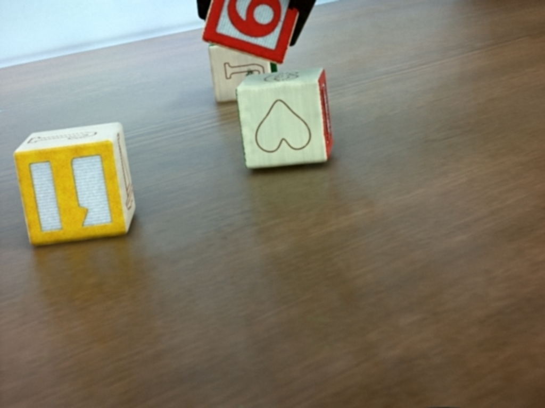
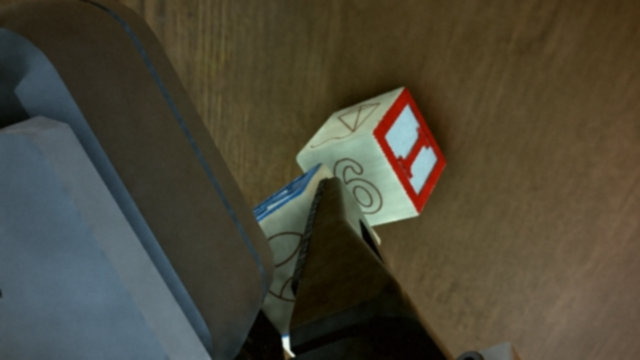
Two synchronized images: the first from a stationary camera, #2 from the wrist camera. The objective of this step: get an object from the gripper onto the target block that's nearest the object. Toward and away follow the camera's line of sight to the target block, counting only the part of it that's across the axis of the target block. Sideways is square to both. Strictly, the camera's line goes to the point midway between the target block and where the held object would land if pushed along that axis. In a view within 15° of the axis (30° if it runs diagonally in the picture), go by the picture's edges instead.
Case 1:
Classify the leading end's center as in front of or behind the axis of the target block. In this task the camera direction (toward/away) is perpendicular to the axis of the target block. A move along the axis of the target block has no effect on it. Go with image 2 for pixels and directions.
behind

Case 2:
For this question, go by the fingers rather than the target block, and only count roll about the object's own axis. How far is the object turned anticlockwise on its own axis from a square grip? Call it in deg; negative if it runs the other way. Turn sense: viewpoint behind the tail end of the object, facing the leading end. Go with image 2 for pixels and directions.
9.3

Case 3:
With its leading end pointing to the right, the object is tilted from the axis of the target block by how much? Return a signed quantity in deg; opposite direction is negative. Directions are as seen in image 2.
-3.4

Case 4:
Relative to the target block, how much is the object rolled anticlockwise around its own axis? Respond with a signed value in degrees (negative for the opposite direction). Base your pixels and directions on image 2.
9.6

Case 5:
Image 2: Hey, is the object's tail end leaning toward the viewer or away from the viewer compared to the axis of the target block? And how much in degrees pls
24.8° toward

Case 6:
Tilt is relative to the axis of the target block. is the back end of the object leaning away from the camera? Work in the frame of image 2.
no
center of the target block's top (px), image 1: [280, 76]
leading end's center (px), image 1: [240, 52]
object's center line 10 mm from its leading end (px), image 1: [248, 26]
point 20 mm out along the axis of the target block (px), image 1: [274, 21]
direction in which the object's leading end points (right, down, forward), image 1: [-0.29, 0.95, 0.12]
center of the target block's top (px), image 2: [355, 187]
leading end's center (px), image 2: [313, 226]
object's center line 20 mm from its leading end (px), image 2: [299, 252]
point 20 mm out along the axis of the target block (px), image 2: [327, 227]
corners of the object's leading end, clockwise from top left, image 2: [245, 213], [323, 159], [382, 240], [303, 289]
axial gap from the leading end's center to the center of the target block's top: 10.7 mm
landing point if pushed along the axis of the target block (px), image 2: [327, 206]
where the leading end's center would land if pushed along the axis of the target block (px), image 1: [243, 82]

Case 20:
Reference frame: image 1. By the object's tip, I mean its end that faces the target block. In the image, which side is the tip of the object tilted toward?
Left

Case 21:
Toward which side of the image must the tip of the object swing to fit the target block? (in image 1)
Right

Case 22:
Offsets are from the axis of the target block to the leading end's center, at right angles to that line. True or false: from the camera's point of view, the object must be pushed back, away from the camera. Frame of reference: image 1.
True
